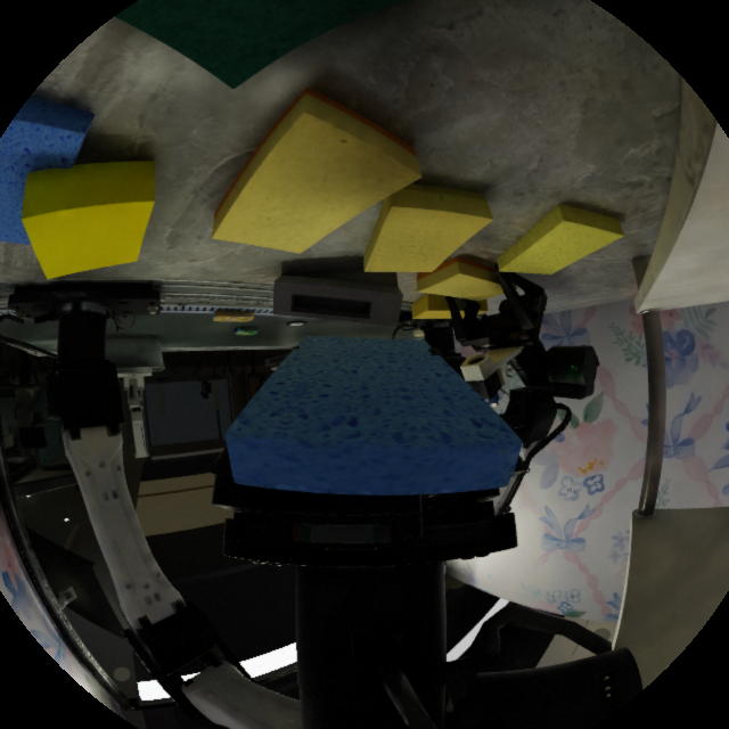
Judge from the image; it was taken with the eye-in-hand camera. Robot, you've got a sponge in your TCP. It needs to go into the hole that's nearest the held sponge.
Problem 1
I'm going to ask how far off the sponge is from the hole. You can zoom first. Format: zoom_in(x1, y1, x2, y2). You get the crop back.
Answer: zoom_in(90, 180, 540, 630)
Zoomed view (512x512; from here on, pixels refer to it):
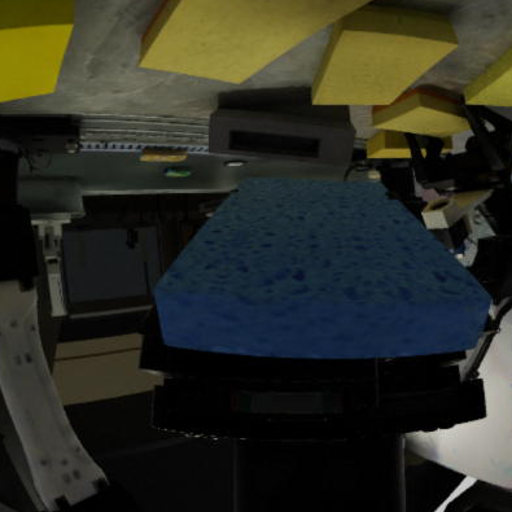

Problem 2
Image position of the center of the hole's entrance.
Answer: [274, 144]

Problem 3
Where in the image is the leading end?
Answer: [312, 192]

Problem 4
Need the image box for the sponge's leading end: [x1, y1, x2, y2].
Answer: [244, 176, 381, 209]

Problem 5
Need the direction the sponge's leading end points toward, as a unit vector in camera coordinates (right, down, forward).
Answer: [-0.02, -0.29, 0.96]

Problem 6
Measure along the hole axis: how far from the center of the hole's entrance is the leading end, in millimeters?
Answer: Hard to tell from this far: about 83 to 113 mm. A closer look would help.

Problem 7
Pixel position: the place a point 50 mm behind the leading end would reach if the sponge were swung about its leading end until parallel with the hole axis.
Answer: [318, 242]

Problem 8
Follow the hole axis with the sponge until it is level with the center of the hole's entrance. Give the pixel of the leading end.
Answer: [306, 140]

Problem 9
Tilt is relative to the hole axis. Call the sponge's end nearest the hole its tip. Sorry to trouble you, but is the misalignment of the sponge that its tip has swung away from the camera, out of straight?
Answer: Yes

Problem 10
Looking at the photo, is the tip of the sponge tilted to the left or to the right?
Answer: To the right.

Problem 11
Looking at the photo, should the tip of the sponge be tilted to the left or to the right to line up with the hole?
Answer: To the left.

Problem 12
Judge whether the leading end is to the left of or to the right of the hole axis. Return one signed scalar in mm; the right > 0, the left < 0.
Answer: 27.5

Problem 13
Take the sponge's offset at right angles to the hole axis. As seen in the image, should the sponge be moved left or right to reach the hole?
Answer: Left

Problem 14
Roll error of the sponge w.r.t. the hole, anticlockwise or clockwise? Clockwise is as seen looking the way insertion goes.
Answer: Anticlockwise

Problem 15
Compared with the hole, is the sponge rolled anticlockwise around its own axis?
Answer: Yes

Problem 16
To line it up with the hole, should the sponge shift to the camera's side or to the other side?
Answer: the other side
